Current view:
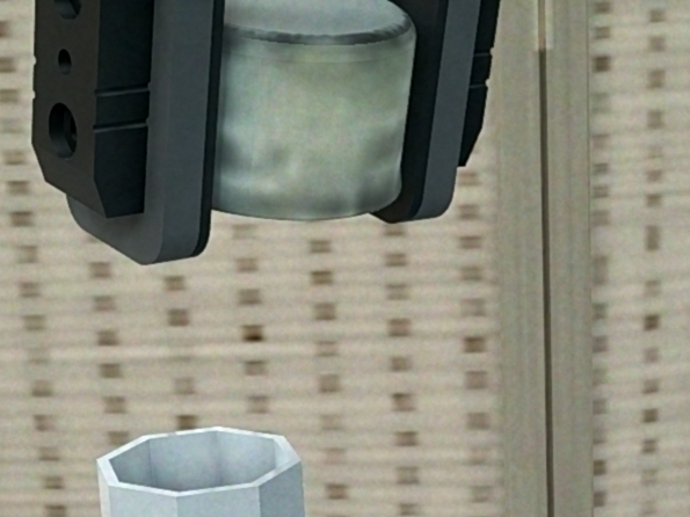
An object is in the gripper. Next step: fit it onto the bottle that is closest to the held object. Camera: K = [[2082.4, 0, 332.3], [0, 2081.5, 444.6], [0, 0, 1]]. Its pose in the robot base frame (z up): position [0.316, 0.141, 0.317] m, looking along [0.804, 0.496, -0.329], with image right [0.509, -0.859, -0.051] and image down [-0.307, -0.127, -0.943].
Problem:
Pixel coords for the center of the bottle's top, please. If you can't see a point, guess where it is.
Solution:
(198, 459)

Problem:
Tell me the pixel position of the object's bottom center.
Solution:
(269, 175)

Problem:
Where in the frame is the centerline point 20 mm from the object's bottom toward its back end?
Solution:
(285, 15)

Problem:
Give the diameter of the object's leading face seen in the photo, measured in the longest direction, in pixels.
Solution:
264 px

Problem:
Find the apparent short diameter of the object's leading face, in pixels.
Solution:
85 px

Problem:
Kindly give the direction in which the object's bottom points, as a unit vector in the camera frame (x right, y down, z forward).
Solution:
[-0.10, 0.89, 0.44]

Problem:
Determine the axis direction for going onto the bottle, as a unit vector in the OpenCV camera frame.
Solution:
[0.05, 0.94, 0.33]

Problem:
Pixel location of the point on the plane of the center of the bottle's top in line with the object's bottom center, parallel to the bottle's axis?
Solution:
(286, 445)

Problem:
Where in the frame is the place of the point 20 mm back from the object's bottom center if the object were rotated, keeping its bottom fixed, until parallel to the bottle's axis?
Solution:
(259, 10)

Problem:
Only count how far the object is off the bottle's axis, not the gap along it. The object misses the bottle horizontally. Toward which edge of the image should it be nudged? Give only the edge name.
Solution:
left

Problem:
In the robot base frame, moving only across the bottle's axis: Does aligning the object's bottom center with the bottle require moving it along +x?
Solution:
No

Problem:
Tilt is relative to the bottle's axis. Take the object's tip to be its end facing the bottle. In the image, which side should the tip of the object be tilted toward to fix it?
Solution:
Right

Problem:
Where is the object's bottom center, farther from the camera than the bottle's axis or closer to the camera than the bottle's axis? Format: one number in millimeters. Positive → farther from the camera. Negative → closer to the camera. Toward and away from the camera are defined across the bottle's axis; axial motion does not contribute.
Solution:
+3

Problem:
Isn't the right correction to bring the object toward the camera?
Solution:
Yes

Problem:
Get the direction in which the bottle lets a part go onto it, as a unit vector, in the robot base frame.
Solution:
[0.00, 0.00, -1.00]

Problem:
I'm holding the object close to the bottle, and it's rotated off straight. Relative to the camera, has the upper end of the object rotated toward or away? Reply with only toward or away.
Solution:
toward

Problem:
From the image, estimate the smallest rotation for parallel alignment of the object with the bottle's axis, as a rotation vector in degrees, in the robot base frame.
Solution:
[-11, 1, 0]
